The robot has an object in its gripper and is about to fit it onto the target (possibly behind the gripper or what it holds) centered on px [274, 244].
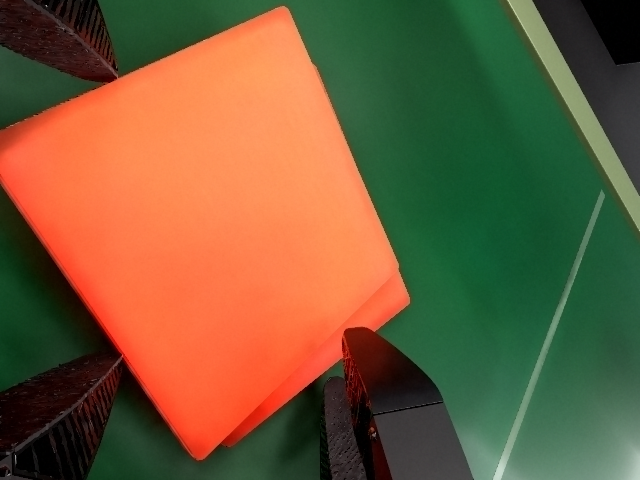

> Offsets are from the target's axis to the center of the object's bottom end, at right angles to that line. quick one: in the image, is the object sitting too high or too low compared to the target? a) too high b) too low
a
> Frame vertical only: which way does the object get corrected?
Toward the bottom
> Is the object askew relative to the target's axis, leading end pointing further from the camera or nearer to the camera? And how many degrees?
nearer, 1 deg
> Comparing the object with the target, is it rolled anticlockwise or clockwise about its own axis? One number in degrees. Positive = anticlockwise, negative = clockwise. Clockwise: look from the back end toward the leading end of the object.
7
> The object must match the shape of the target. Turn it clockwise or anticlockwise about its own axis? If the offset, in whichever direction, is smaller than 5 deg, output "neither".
clockwise
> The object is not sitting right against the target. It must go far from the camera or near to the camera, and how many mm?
Far from the camera, by 27 mm.
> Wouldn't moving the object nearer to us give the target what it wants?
No
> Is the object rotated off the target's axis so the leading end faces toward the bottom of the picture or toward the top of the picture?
up
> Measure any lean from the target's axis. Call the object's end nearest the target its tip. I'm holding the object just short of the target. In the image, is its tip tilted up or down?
Up
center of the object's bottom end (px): (230, 223)
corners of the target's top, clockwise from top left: (56, 154), (315, 61), (412, 301), (225, 462)
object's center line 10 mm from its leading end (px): (242, 224)
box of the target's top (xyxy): [56, 61, 412, 462]
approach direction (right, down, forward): [-0.60, 0.05, 0.80]
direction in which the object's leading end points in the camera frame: [-0.62, -0.06, 0.78]
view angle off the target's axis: 32 deg
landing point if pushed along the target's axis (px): (219, 225)
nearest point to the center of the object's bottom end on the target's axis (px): (287, 243)
